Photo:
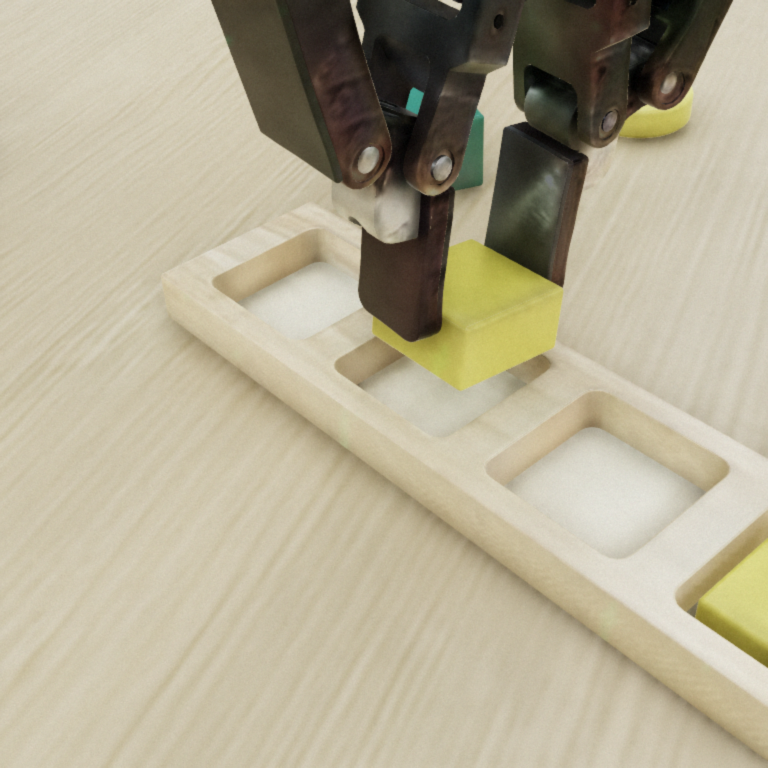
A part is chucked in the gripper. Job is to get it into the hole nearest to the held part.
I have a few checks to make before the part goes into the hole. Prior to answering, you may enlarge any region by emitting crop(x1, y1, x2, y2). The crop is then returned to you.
crop(290, 190, 690, 590)
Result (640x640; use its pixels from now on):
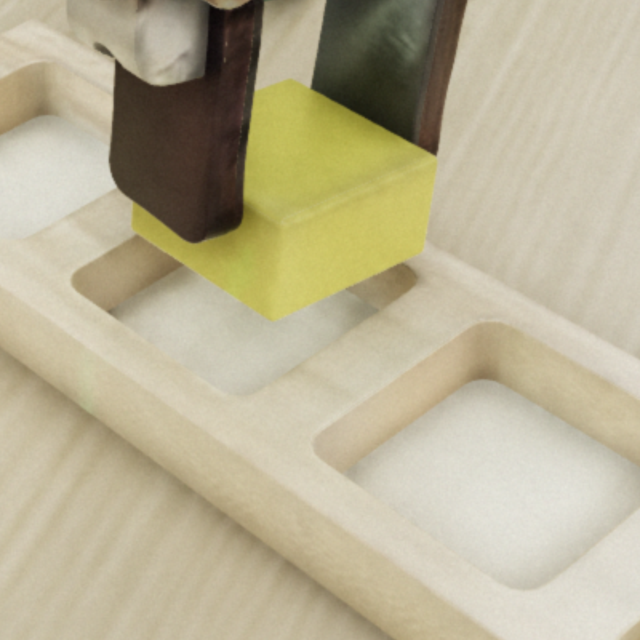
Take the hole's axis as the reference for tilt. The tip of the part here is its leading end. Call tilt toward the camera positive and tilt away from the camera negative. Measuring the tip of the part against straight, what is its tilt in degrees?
+6.0°
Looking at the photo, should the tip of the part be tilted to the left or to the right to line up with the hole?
To the right.
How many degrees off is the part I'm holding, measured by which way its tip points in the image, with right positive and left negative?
-5.3°
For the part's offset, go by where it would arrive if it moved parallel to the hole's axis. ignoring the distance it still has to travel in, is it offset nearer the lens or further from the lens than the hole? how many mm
nearer the lens, 1.0 mm
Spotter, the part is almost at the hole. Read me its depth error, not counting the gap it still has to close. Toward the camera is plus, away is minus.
+1.0 mm
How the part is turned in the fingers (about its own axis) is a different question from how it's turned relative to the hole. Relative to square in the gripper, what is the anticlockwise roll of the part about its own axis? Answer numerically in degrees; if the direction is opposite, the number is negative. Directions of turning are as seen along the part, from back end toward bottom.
3.1
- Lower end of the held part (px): [276, 242]
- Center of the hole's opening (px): [242, 278]
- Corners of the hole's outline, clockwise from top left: [59, 278], [245, 170], [427, 277], [239, 403]
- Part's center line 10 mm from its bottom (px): [282, 184]
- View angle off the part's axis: 58.4°
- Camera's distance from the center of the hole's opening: 28.3 cm
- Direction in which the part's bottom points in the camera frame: [-0.06, 0.83, 0.56]
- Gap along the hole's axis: 7.5 mm
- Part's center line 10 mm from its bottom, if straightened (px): [276, 188]
